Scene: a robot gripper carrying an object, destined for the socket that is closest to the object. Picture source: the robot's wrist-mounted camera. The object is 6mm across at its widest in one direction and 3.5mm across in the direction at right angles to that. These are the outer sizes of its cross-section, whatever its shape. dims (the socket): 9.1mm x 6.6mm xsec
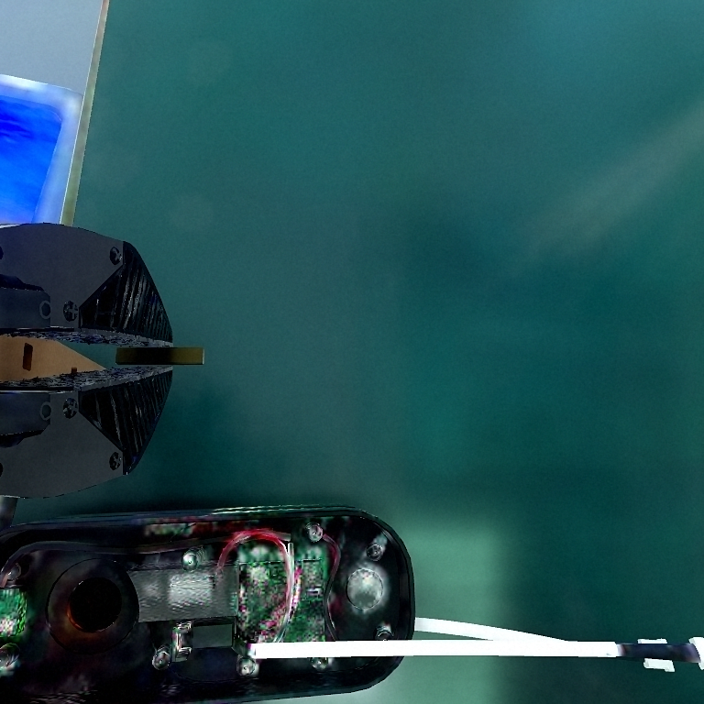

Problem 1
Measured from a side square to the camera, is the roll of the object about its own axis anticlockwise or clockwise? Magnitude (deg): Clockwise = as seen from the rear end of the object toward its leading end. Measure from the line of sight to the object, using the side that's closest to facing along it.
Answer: Can't tell exactly from this view: probably between 18° clockwise and 10° anticlockwise. A closer look or another angle would help.
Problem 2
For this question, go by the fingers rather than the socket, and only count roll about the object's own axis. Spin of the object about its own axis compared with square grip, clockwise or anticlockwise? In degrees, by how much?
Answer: Unclear from this view: probably between 24° clockwise and 5° anticlockwise. A closer look or another angle would help.
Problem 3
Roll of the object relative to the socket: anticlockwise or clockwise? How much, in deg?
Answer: Can't tell exactly from this view: probably between 21° clockwise and 7° anticlockwise. A closer look or another angle would help.
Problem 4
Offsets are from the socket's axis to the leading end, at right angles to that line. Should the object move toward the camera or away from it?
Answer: toward
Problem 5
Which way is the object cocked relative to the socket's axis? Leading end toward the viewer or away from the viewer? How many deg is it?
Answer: 0°
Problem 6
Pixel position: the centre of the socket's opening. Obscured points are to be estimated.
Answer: (27, 356)
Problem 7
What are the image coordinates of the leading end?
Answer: (116, 356)
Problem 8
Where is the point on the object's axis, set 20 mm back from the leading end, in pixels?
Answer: (175, 356)
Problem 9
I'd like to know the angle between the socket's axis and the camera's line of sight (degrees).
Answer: 67
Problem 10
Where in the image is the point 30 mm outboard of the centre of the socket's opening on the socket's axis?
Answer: (119, 357)
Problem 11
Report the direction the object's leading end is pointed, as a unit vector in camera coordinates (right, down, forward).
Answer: [-0.99, 0.00, -0.14]
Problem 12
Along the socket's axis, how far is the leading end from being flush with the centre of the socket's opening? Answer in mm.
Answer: 28.3 mm
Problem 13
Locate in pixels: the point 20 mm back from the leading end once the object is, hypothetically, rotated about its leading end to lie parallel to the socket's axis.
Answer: (175, 356)
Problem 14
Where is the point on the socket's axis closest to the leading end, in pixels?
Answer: (114, 357)
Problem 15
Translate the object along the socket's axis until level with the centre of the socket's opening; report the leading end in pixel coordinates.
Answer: (32, 355)
